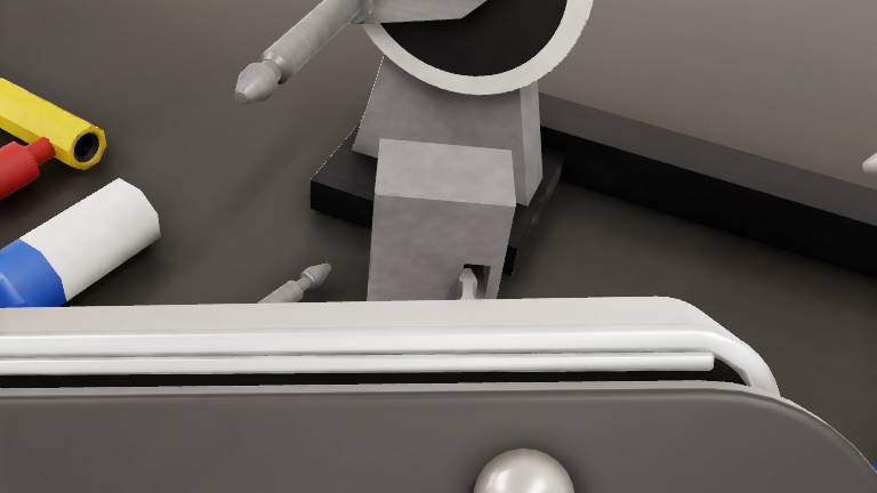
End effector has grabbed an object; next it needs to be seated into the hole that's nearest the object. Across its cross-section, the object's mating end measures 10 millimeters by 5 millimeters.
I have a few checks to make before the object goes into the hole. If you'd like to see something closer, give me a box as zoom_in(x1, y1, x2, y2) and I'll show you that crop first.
zoom_in(400, 210, 520, 330)
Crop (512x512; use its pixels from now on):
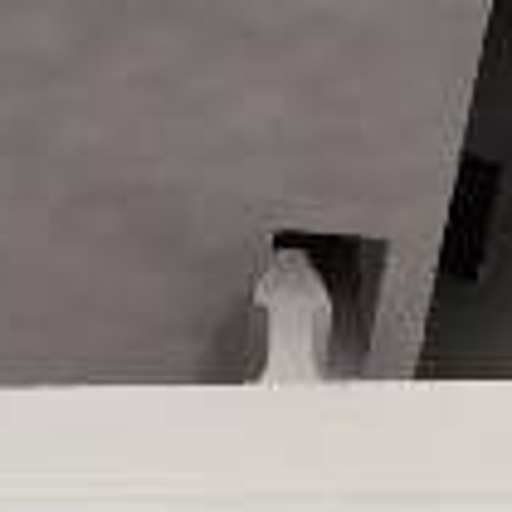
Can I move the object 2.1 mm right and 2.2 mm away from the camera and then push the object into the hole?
No. Turn the object 3.8° clockwise, as seen from its back end. Then make that move, and slide it straight in.
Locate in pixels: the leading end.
[286, 286]
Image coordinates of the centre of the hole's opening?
[320, 303]
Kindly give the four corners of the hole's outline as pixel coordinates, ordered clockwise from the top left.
[275, 229], [390, 238], [363, 375], [252, 367]
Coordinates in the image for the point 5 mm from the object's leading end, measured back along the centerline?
[286, 340]
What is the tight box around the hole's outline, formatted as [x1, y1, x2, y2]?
[252, 229, 390, 375]
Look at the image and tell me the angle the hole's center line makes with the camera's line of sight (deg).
43.7°
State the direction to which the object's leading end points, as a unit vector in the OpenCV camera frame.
[0.02, -0.65, 0.76]
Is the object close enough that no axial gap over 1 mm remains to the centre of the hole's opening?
yes
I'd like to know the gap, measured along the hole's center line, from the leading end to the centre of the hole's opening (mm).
0.6 mm
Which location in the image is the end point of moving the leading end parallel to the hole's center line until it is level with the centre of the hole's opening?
[286, 279]
